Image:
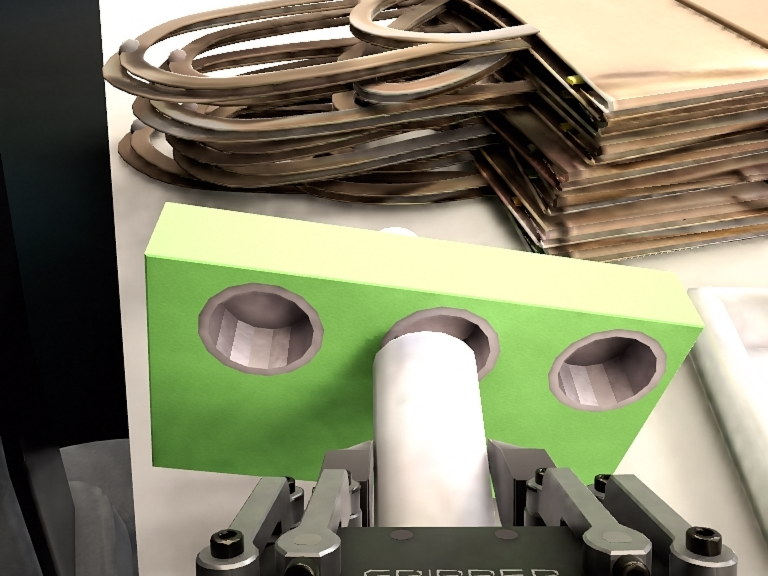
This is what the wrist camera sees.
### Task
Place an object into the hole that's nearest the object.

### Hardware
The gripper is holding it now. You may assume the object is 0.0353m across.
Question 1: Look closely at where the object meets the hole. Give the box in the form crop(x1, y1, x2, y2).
crop(270, 170, 610, 510)
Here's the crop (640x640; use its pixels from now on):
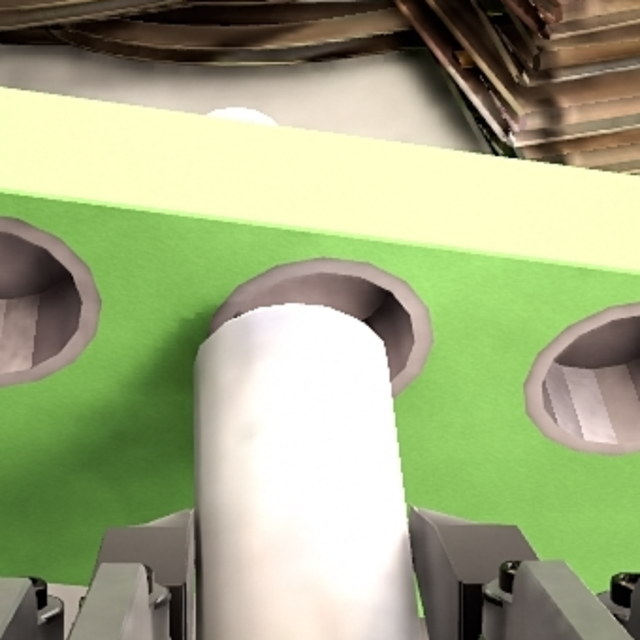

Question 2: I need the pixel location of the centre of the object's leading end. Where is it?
(289, 355)

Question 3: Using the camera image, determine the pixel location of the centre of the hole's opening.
(319, 344)

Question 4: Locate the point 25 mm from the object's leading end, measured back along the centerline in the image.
(297, 473)

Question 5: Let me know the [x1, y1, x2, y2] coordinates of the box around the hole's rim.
[223, 272, 415, 410]

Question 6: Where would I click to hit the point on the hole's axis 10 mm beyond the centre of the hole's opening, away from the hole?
(323, 381)

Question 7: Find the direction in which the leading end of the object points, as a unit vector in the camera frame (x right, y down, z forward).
[-0.02, -0.76, 0.65]

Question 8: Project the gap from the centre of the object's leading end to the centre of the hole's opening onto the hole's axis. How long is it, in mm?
7.4 mm

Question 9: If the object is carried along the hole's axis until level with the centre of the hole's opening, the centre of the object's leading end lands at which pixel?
(287, 328)

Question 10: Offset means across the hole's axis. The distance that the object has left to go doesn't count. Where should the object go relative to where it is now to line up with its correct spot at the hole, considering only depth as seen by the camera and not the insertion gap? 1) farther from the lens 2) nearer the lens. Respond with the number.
1

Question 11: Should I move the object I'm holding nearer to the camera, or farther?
I should move it farther.

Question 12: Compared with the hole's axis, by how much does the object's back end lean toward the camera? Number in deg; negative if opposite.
-10

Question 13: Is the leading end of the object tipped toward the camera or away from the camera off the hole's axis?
Toward

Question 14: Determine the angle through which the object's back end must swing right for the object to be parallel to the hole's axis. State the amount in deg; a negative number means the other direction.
1
